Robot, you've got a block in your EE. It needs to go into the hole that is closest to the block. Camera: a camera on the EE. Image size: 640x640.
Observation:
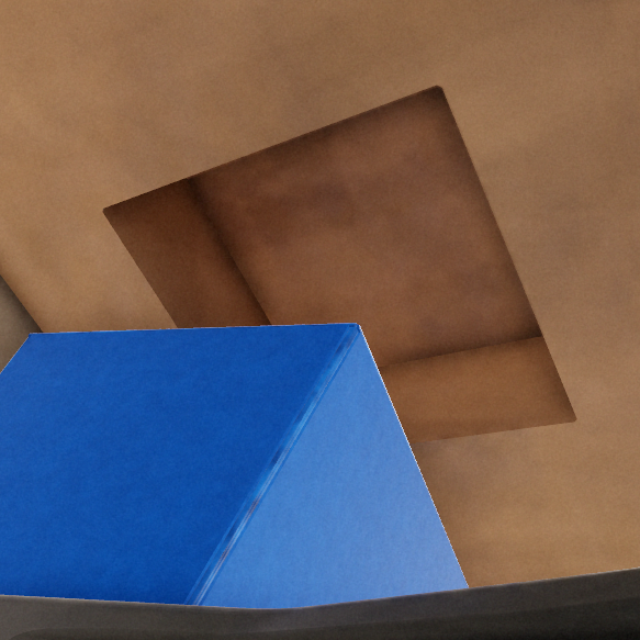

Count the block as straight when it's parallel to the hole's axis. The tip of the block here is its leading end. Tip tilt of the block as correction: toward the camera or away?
As correction, the tip should be tilted 6° away from the camera.

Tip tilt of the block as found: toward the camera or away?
As found, the tip is tilted 6° toward the camera.

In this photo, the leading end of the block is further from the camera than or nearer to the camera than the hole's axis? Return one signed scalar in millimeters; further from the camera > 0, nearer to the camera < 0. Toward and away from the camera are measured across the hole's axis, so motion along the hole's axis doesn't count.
7.0

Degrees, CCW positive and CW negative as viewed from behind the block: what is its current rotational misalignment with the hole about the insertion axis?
-6°

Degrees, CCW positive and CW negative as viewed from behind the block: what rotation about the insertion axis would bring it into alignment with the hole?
6°

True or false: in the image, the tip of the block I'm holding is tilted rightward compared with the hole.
True

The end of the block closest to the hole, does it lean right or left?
It leans right.
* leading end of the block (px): (253, 471)
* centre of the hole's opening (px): (334, 313)
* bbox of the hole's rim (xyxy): [100, 83, 578, 463]
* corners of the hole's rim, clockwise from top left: (100, 209), (440, 83), (578, 421), (265, 463)
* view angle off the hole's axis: 43°
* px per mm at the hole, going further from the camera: 6.2
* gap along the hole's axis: 22.2 mm
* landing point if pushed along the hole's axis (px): (312, 348)
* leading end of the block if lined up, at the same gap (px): (274, 438)
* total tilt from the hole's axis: 7°
